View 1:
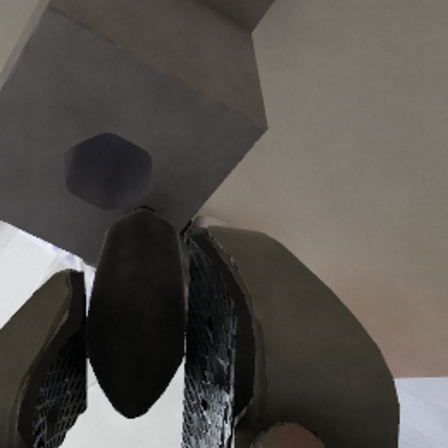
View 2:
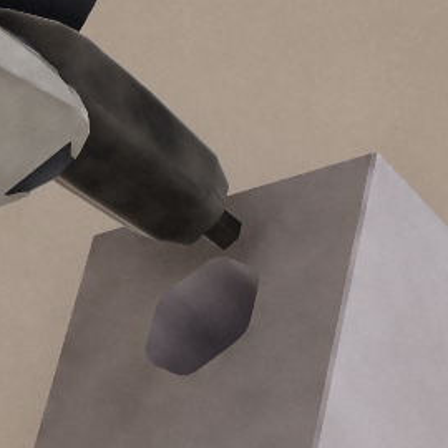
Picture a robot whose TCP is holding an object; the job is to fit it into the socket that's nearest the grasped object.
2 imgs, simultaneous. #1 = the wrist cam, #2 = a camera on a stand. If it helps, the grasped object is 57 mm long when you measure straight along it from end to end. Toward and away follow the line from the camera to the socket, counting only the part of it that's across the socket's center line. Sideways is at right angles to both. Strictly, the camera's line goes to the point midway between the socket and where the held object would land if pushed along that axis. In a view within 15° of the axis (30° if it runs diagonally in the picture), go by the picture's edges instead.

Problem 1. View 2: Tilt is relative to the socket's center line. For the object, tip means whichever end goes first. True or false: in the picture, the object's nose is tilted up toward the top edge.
True
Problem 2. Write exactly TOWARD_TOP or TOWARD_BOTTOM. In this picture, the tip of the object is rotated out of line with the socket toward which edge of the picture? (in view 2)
TOWARD_TOP
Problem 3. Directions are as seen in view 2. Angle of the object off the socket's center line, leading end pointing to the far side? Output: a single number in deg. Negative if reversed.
-2
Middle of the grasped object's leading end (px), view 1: [144, 215]
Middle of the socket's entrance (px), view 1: [108, 173]
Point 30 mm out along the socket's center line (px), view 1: [94, 264]
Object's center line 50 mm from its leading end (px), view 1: [132, 379]
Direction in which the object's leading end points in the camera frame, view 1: [0.05, -0.51, 0.86]
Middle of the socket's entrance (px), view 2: [201, 315]
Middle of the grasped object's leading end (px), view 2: [227, 234]
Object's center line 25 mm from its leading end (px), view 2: [112, 144]
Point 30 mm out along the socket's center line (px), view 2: [73, 198]
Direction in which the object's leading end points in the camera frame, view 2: [0.64, 0.50, 0.58]
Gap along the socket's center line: 2.7 mm
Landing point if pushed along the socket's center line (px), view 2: [238, 244]
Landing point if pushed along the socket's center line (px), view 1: [144, 208]
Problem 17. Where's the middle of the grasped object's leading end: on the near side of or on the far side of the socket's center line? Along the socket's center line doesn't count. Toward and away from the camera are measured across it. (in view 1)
Far side
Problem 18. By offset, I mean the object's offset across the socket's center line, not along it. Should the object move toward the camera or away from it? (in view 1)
toward
